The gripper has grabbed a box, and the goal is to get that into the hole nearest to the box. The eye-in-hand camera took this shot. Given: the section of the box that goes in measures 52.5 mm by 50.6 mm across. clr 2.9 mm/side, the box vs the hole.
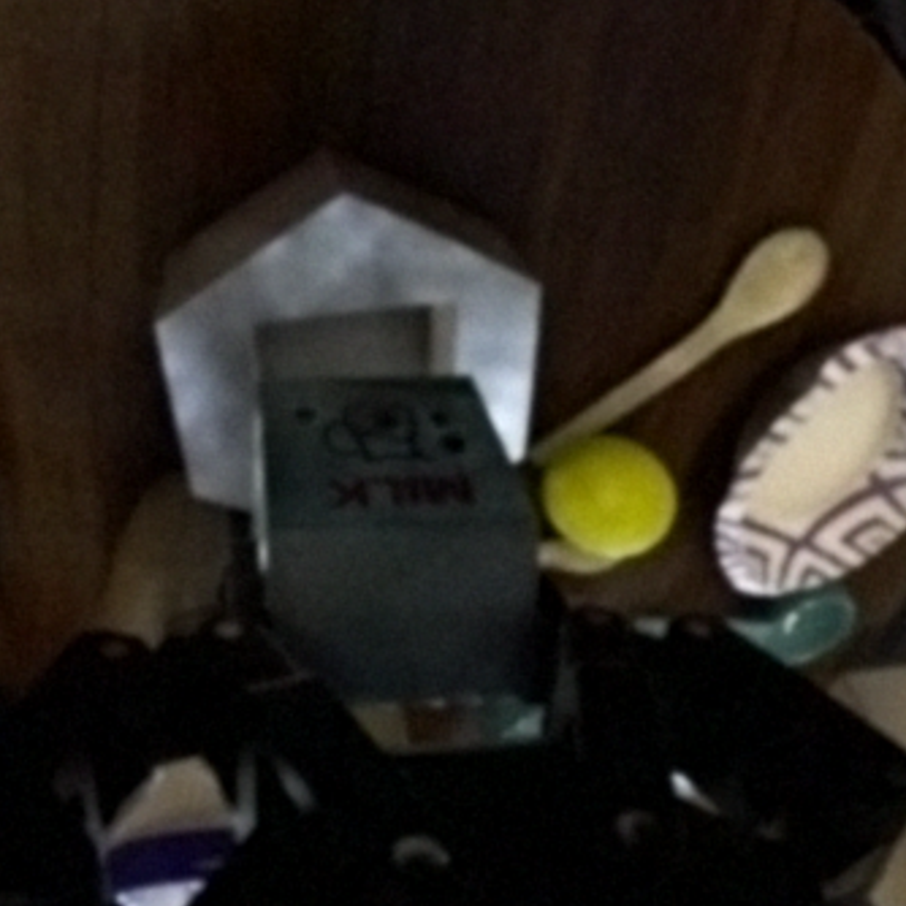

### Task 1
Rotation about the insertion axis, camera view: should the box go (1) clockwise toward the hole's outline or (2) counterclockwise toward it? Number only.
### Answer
2
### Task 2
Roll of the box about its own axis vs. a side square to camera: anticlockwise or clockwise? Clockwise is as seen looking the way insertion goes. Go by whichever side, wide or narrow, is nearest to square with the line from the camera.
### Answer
Clockwise
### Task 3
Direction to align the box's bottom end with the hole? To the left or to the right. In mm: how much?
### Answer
Right, 4.1 mm
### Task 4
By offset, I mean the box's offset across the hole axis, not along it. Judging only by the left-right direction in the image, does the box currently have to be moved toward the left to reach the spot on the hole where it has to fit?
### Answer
No
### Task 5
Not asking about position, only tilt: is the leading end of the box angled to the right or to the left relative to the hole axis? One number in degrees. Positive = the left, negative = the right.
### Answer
0
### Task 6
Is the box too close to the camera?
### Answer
Yes.
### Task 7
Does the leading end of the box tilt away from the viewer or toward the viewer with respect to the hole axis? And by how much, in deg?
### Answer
Away, 1°
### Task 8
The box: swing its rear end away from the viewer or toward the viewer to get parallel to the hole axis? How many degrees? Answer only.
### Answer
Away, 1°
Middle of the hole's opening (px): x=358, y=396
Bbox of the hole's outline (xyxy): [246, 301, 458, 481]
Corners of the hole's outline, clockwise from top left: x=246, y=323, x=458, y=301, x=451, y=460, x=269, y=481
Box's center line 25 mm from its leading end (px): x=371, y=523
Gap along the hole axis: 31.9 mm
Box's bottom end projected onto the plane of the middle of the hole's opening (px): x=340, y=386
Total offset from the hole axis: 6.3 mm
